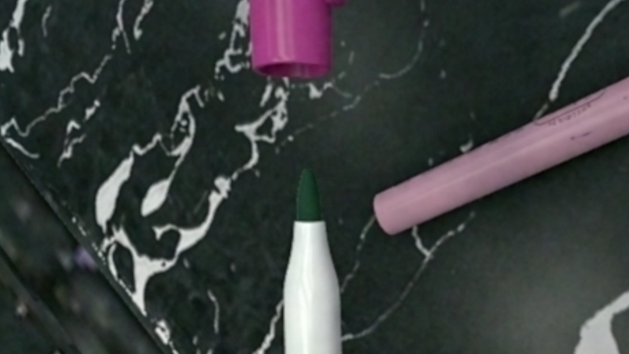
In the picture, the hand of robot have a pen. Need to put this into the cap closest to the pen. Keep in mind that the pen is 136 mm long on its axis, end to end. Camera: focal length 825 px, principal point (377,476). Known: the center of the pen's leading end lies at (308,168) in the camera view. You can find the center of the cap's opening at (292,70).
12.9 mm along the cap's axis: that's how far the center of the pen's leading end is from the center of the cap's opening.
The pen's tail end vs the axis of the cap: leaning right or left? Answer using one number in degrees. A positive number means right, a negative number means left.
0
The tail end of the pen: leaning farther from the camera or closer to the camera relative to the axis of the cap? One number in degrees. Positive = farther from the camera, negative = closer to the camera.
+9
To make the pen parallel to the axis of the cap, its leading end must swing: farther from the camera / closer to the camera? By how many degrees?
farther, 9°
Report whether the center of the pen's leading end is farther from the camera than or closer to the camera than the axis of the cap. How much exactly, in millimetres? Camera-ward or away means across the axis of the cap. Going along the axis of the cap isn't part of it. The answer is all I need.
closer, 4.1 mm
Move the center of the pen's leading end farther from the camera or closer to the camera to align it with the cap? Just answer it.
farther
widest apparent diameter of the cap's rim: 68 px
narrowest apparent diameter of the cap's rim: 14 px
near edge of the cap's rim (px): (292,63)
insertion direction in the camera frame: [-0.01, -0.96, -0.27]
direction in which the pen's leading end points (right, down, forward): [0.00, -0.91, -0.42]
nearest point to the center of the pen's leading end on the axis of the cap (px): (296,171)
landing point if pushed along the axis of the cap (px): (305,64)
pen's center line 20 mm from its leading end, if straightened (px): (312,317)
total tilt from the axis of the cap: 9°
